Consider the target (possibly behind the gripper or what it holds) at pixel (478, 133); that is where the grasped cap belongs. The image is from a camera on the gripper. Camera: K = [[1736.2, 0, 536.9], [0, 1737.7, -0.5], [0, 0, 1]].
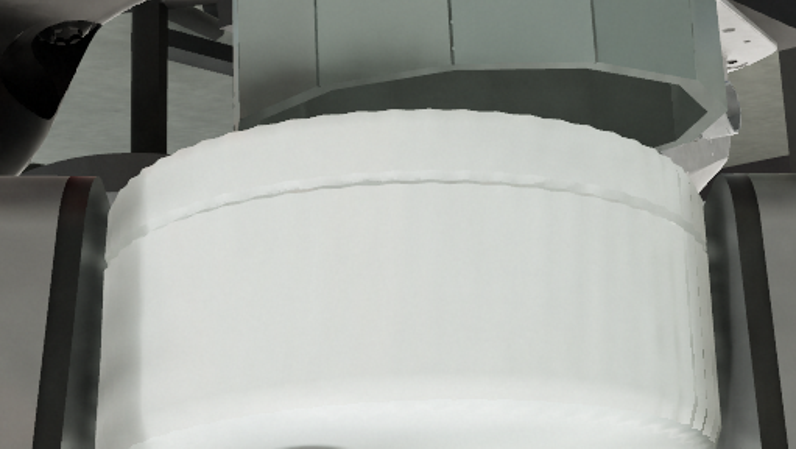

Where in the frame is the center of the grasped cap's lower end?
[408, 218]

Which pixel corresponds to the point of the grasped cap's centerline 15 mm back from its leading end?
[412, 435]

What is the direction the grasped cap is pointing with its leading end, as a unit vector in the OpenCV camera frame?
[-0.05, -0.90, 0.43]

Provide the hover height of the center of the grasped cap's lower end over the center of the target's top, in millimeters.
6 mm

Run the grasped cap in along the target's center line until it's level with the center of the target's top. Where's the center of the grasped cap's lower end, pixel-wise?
[405, 135]

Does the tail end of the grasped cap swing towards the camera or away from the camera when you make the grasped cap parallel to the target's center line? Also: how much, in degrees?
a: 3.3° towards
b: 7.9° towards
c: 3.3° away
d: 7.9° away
d

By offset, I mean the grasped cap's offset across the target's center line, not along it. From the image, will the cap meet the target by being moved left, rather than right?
No

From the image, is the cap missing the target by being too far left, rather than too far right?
Yes

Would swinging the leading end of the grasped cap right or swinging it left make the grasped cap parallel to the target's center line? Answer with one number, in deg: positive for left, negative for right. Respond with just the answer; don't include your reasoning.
+0.8
